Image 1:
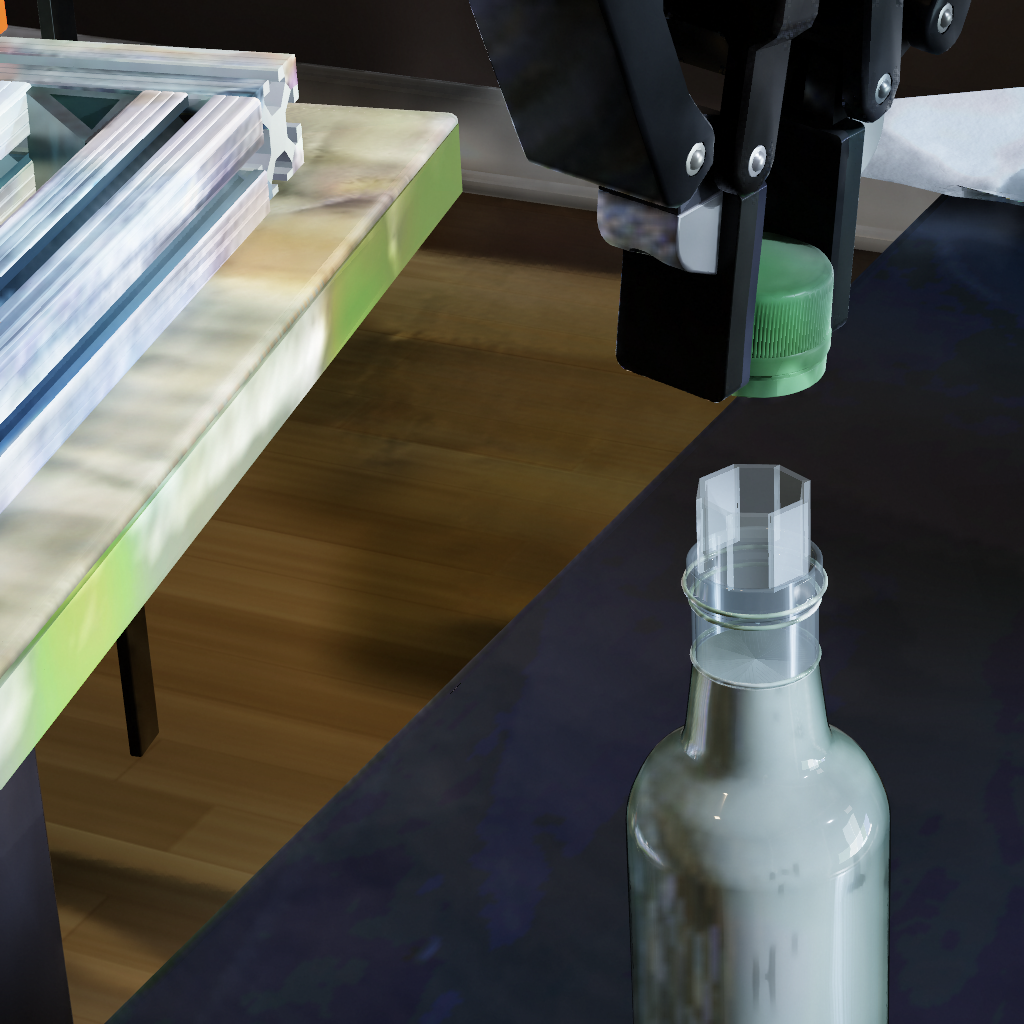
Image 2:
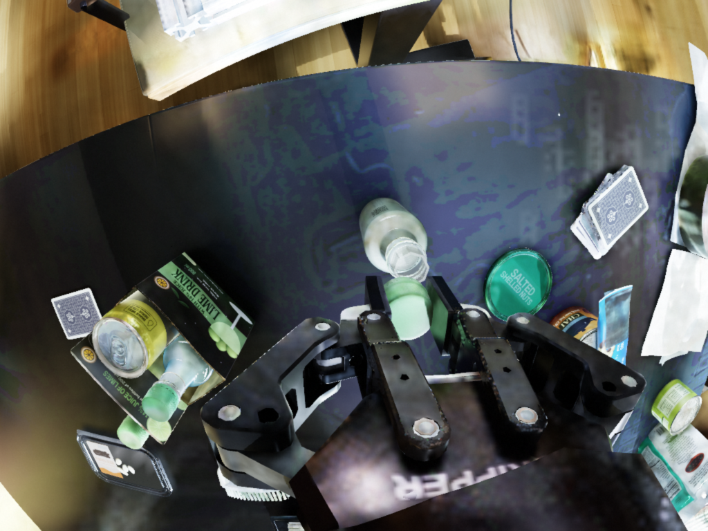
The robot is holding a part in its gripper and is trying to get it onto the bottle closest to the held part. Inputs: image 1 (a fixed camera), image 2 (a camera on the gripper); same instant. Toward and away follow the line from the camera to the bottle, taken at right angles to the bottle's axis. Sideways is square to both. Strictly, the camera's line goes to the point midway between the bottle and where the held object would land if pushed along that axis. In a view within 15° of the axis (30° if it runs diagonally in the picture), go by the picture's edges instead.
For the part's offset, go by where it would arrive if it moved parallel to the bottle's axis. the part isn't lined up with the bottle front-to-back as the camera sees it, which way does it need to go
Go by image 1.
back, away from the camera

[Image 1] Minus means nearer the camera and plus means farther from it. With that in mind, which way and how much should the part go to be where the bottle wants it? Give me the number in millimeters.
+12 mm

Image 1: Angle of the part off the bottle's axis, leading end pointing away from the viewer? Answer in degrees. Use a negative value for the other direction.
+2

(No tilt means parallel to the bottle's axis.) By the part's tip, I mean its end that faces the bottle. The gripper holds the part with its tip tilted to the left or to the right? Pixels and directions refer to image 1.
The tip is tilted to the left.
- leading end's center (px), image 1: (750, 362)
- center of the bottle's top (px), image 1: (753, 490)
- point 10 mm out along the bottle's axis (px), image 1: (752, 438)
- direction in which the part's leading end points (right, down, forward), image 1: [-0.02, 0.86, 0.51]
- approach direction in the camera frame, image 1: [0.05, 0.88, 0.47]
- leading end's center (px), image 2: (401, 299)
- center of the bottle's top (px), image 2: (411, 269)
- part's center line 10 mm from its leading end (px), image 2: (405, 309)
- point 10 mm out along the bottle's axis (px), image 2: (414, 275)
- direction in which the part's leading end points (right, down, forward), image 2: [-0.04, -0.37, 0.93]
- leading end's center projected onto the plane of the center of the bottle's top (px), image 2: (394, 279)
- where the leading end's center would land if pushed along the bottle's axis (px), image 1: (752, 522)

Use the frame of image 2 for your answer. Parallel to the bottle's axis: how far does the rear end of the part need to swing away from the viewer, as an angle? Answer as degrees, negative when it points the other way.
-4

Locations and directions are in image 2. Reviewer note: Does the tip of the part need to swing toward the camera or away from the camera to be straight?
The tip needs to swing 4° away from the camera.
